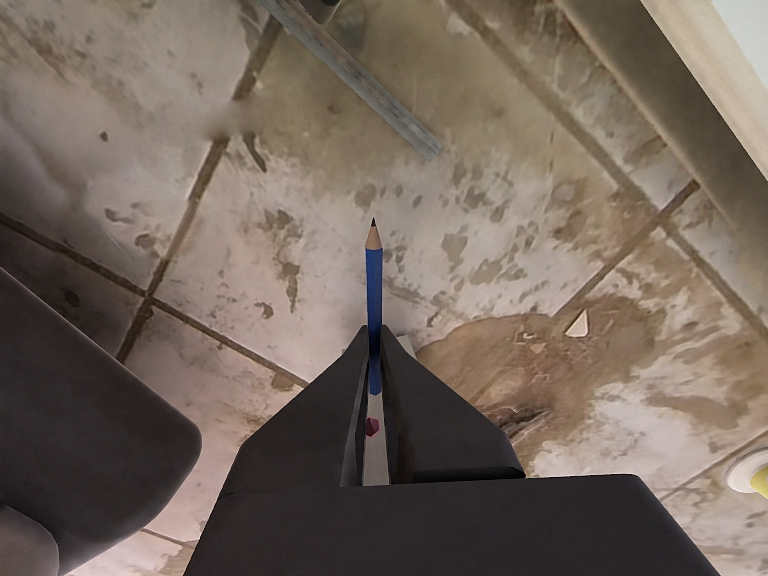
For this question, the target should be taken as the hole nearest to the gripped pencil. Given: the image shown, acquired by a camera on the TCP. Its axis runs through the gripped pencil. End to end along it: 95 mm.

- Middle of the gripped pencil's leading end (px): x=375, y=390
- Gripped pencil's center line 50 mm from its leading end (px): x=374, y=317
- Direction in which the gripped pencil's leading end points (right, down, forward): [-0.01, 0.87, 0.50]
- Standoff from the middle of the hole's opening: 28.6 mm
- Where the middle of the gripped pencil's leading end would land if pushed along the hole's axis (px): x=382, y=417
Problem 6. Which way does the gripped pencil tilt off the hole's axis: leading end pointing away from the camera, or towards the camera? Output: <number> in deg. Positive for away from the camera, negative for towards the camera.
0
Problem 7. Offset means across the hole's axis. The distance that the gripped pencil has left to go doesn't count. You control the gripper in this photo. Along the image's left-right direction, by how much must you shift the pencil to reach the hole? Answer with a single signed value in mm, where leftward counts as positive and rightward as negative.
+9.1 mm
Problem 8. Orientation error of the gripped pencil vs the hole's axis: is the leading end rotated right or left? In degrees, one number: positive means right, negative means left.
-10
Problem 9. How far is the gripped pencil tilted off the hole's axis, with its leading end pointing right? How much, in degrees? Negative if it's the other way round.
-10
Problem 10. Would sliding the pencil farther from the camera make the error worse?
Yes
